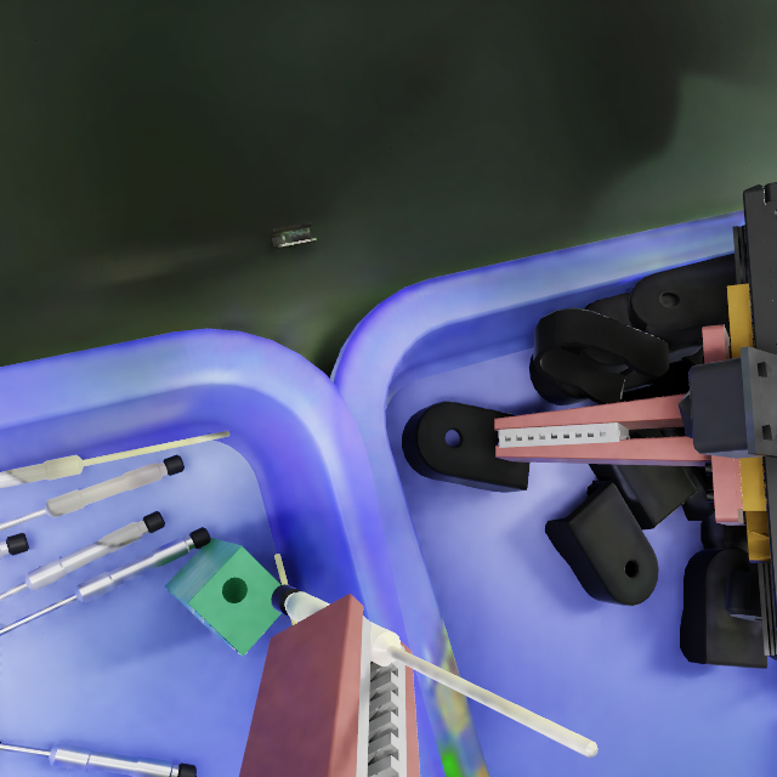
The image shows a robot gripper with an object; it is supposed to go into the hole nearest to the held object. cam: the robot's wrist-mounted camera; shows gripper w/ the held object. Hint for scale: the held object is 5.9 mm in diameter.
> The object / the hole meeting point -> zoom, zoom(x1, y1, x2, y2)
zoom(200, 500, 340, 640)
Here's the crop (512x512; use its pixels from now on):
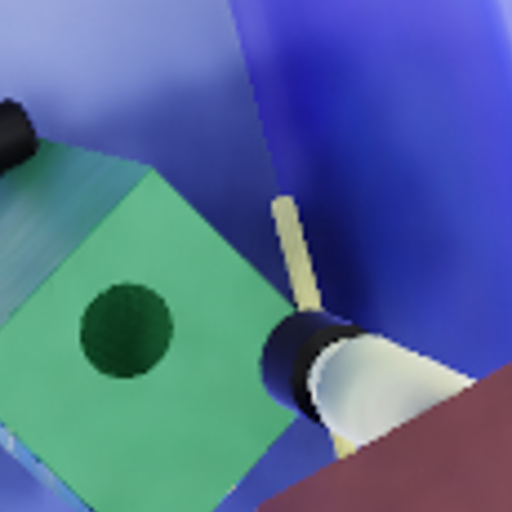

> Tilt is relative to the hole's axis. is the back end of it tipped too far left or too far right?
right

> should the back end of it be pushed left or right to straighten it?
left

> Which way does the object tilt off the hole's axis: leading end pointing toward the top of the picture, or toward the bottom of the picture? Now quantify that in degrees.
up, 6°

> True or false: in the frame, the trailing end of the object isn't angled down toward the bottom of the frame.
False

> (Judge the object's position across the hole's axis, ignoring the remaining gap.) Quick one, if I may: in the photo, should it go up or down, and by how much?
Down, 4.3 mm

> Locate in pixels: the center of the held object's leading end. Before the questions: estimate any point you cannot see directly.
(300,356)

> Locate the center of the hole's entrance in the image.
(126,330)

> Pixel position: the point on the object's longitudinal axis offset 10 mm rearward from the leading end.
(378,394)

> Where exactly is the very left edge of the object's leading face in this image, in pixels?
(254,360)

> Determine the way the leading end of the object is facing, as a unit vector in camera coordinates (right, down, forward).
[-0.54, 0.00, 0.84]

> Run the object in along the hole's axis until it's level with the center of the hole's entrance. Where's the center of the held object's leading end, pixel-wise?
(102,272)

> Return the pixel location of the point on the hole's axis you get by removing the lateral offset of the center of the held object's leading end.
(330,430)

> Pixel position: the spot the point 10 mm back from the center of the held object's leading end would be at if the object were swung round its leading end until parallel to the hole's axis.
(349,377)
